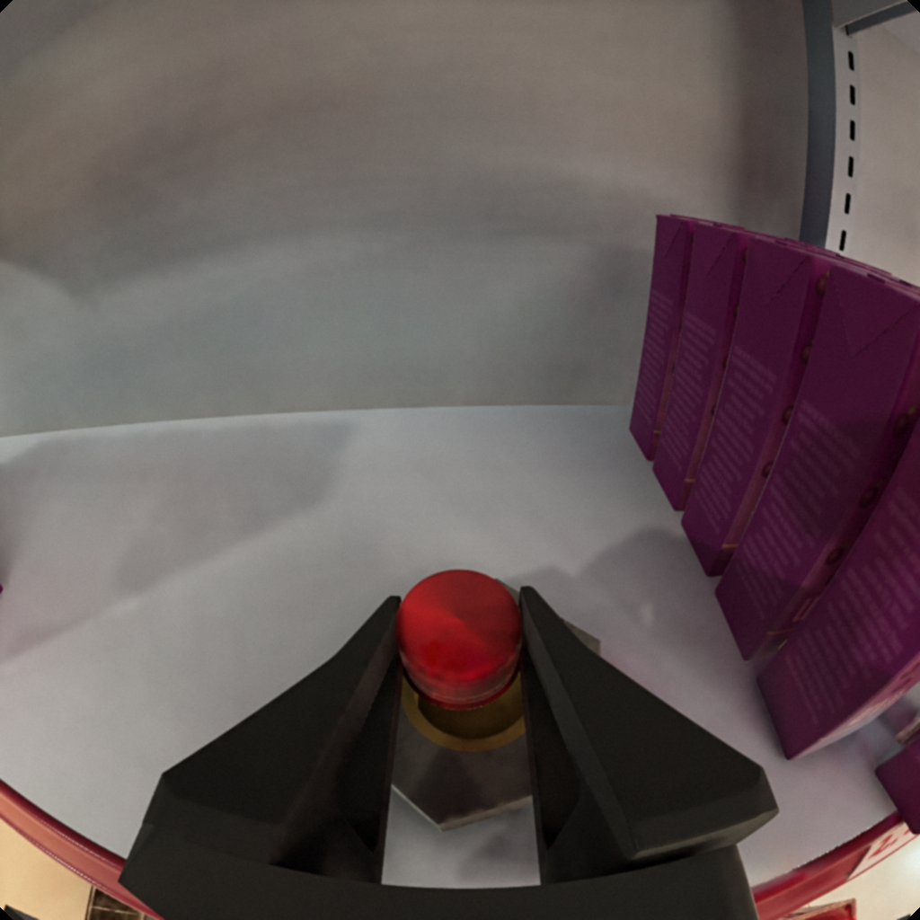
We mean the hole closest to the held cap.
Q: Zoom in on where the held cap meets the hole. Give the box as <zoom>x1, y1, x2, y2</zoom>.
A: <zoom>350, 510, 620, 780</zoom>
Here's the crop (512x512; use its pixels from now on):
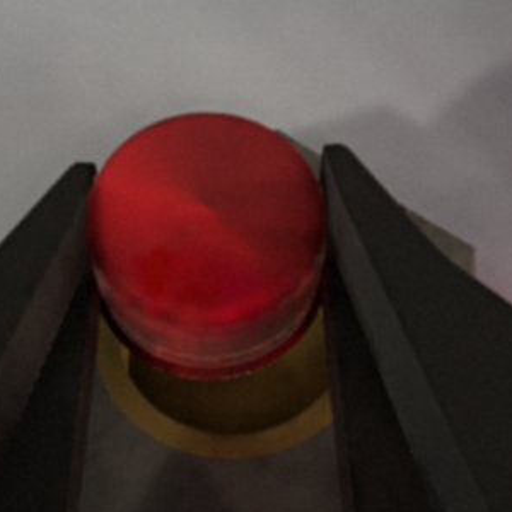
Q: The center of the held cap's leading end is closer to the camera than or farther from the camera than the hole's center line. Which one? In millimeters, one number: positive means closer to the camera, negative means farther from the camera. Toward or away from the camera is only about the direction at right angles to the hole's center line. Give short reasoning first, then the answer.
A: Leading end at (209, 271), hole at (232, 331)
Gap along the axis ≈ 20.0 mm
Pushed straight in, it lands at (213, 332)
Its miss has a component of 0.1 px closer to the camera
Scale that way ≈ 5.39 px/mm
Offset = 0.1 / 5.39 = 0.0 mm
Answer: 0.0
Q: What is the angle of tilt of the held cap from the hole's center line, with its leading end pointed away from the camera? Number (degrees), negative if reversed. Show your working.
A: If it were straight, the held cap would be seen about 30° from end-on
It's seen about 22° from end-on
Its top leans 30 - 22 = 8° closer to the camera, so its leading end points farther from the camera
Answer: 8
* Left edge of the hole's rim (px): (119, 333)
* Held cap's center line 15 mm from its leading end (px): (207, 229)
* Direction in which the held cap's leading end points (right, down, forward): [0.02, 0.73, 0.69]
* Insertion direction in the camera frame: [0.03, 0.82, 0.57]
